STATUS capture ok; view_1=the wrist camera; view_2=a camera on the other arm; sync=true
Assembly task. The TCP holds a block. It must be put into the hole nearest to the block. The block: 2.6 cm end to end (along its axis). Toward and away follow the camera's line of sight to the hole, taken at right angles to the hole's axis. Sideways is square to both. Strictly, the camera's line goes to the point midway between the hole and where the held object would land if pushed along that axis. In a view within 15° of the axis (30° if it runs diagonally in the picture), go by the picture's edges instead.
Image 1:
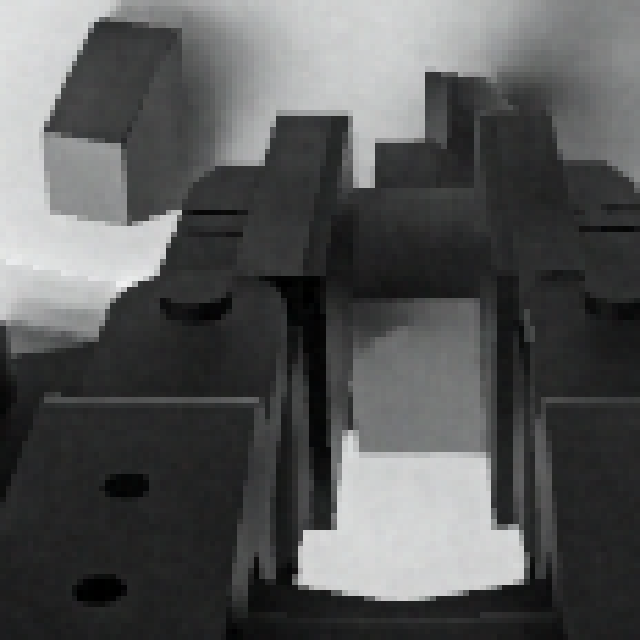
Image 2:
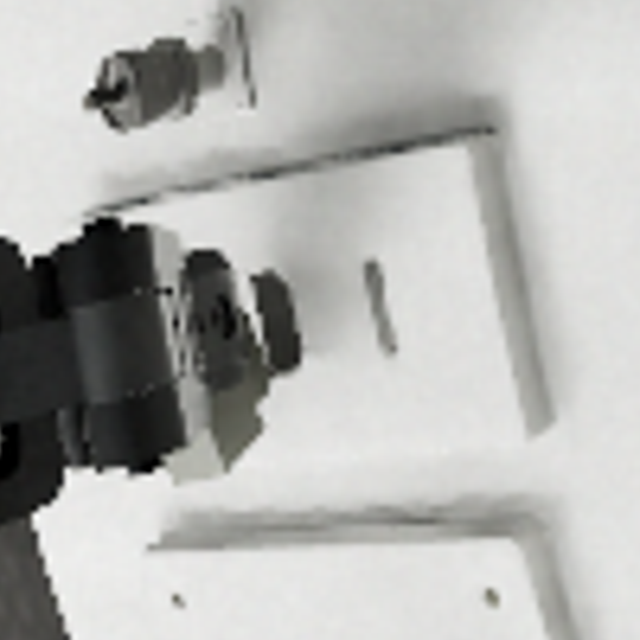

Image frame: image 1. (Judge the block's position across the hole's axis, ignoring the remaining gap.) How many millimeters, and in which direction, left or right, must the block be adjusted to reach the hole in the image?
2.9 mm, right
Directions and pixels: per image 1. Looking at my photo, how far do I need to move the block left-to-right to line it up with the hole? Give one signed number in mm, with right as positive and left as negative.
+2.9 mm
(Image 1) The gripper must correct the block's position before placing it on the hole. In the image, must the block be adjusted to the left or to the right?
To the right
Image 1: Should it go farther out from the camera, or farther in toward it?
Farther in toward the camera, 4.3 mm.
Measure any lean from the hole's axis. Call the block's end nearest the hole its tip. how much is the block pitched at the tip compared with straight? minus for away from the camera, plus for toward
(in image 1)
+4°
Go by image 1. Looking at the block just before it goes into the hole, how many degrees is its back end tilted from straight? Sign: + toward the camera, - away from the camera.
-4°
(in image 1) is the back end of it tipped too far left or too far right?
right
